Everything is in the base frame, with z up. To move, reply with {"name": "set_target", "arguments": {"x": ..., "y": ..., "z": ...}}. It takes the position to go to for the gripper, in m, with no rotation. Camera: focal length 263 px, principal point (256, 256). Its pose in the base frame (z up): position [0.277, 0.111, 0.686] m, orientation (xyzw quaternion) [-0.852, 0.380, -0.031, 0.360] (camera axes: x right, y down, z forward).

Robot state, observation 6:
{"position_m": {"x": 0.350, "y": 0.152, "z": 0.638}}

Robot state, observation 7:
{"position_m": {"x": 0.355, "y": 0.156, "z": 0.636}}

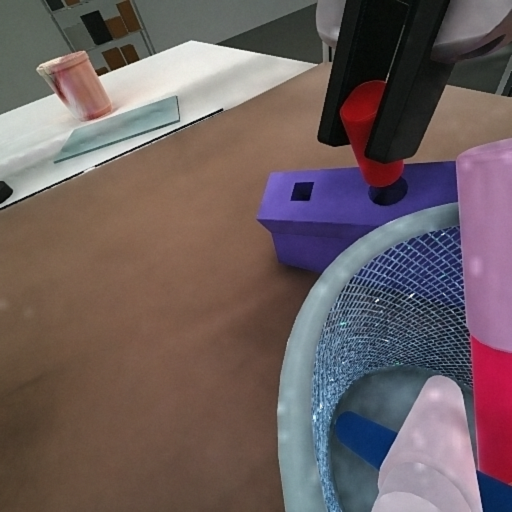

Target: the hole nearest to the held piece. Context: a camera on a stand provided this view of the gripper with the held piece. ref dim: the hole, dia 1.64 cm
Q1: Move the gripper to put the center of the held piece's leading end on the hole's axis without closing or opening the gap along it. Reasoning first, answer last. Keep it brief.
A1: Now at {"x": 0.355, "y": 0.156, "z": 0.636}
Move by {"x": 0.001, "y": 0.001, "z": 0.001}
x: 0.355 + 0.001 = 0.356
y: 0.156 + 0.001 = 0.157
z: 0.636 + 0.001 = 0.637
Answer: {"name": "set_target", "arguments": {"x": 0.356, "y": 0.157, "z": 0.637}}
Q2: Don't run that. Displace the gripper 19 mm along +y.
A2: {"name": "set_target", "arguments": {"x": 0.355, "y": 0.175, "z": 0.636}}
